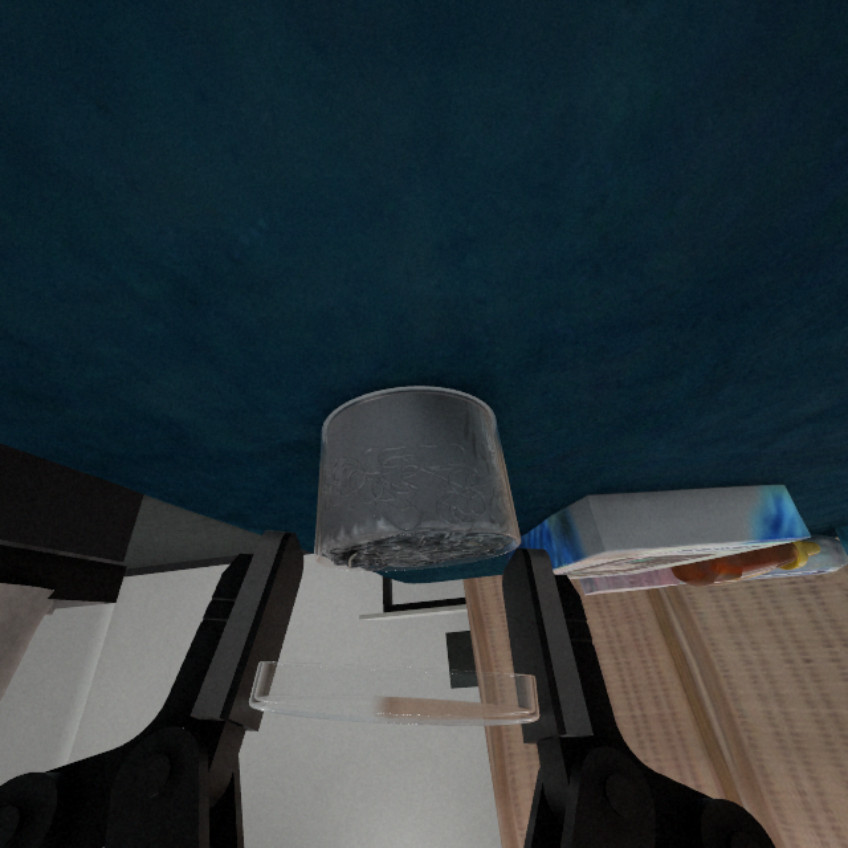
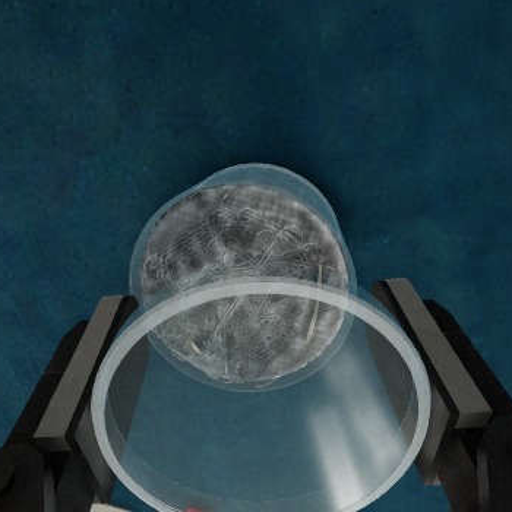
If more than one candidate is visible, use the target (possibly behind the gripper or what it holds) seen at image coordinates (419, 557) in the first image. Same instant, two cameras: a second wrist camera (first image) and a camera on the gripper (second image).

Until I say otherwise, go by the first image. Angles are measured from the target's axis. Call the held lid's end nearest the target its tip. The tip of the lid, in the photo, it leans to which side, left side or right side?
right
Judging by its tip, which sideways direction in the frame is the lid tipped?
Right
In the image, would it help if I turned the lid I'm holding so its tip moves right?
No
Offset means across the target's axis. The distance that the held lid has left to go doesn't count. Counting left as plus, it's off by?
6.9 mm
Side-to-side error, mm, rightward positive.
-6.9 mm
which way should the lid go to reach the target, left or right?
right
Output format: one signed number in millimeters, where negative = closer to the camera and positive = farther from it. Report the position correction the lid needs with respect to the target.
10.4
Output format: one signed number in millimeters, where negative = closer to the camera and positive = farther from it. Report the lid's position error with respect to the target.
-10.4
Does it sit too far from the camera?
No.
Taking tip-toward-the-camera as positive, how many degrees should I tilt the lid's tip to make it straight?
6 degrees
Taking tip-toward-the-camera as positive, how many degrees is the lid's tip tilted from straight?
-6 degrees
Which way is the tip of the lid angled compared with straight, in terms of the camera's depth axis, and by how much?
Away from the camera, 6°
